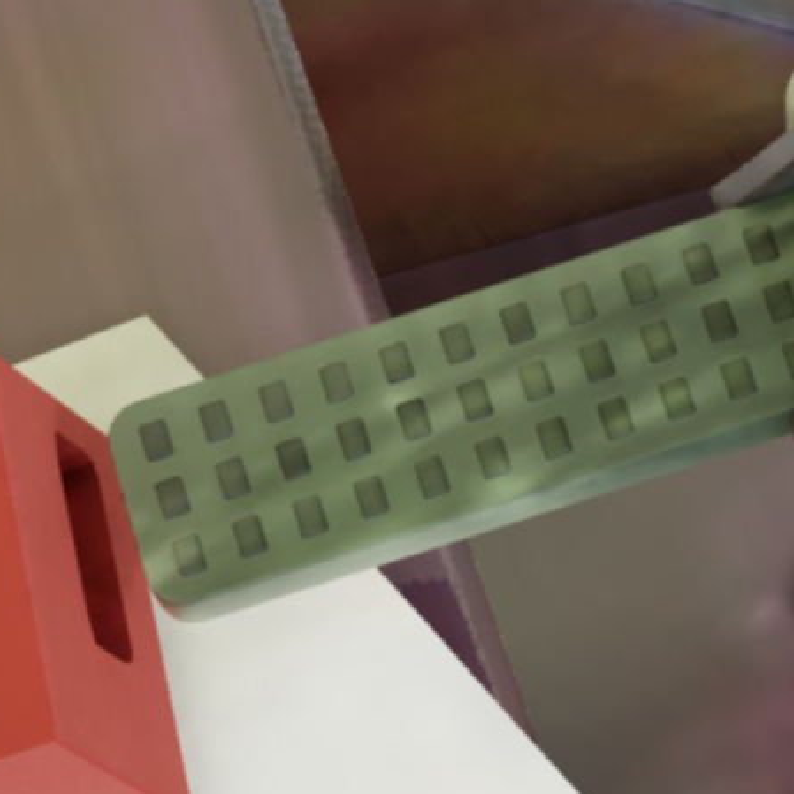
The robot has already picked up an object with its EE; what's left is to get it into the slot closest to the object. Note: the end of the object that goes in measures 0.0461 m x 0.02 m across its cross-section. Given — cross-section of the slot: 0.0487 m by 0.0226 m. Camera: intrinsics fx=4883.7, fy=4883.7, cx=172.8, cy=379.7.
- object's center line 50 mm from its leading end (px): (364, 450)
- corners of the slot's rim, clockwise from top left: (51, 427), (94, 458), (136, 670), (92, 642)

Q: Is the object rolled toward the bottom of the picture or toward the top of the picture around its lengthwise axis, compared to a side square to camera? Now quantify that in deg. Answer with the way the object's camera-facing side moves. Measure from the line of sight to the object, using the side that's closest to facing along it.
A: up, 19°
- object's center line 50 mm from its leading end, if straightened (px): (355, 449)
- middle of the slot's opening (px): (93, 548)
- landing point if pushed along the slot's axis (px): (81, 542)

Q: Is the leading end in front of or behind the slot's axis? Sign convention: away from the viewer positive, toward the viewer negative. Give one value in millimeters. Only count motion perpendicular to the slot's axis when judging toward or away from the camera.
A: -6.1

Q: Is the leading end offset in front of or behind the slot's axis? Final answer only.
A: in front
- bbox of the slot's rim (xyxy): [51, 427, 136, 670]

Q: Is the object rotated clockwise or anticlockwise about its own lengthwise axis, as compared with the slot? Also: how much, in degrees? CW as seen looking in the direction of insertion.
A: anticlockwise, 3°

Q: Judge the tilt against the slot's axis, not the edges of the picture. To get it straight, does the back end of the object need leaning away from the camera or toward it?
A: Toward the camera

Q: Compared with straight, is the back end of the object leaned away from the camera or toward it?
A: Away from the camera

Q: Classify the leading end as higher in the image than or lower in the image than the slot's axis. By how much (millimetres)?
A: higher, 2.1 mm

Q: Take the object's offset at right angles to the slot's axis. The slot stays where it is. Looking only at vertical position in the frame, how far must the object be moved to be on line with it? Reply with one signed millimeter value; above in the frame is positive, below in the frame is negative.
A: -2.1 mm
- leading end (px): (134, 524)
